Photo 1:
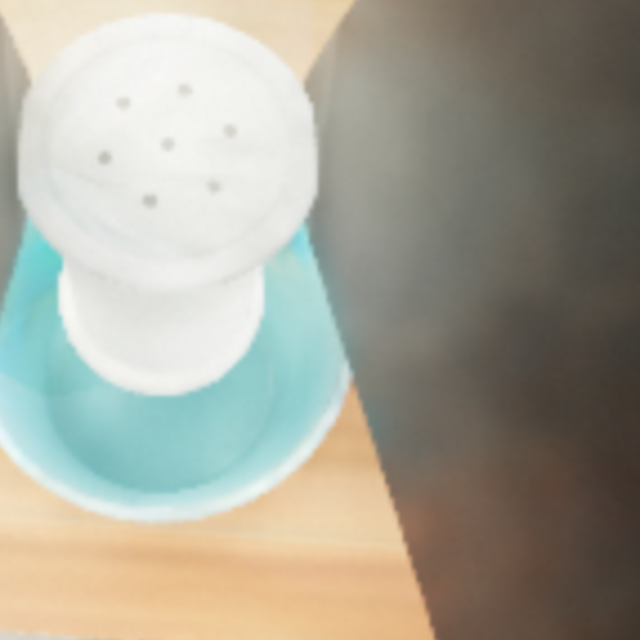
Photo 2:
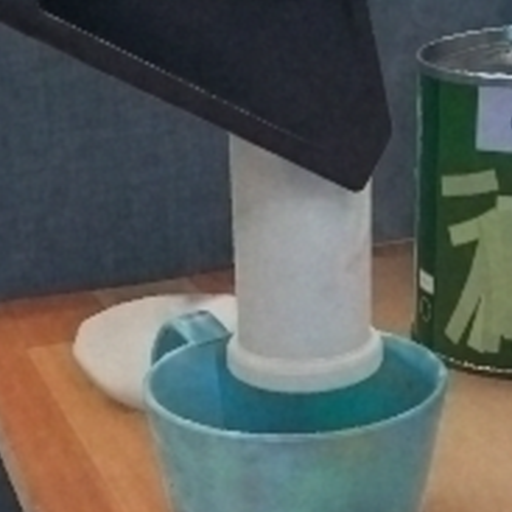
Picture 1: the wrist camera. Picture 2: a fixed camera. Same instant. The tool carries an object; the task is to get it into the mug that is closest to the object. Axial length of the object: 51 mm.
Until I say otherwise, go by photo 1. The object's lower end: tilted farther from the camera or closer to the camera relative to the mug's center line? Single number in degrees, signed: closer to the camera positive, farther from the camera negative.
-1

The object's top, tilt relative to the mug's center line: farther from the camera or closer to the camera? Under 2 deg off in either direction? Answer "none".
none

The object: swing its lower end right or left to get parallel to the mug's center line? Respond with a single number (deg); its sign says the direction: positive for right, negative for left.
1

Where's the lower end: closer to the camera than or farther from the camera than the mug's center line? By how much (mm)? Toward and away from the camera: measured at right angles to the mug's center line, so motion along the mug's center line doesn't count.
2 mm farther

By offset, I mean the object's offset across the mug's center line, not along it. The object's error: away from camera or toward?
Away from the camera.
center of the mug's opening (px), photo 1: (160,316)
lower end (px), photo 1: (161,297)
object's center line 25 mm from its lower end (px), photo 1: (164,237)
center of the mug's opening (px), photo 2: (292,375)
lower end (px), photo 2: (304,363)
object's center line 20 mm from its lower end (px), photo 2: (302,264)
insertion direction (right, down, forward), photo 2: [0.08, 0.88, 0.46]
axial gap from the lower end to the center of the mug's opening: 2 mm
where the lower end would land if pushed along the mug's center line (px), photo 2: (304,373)
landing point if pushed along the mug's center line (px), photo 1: (161,301)
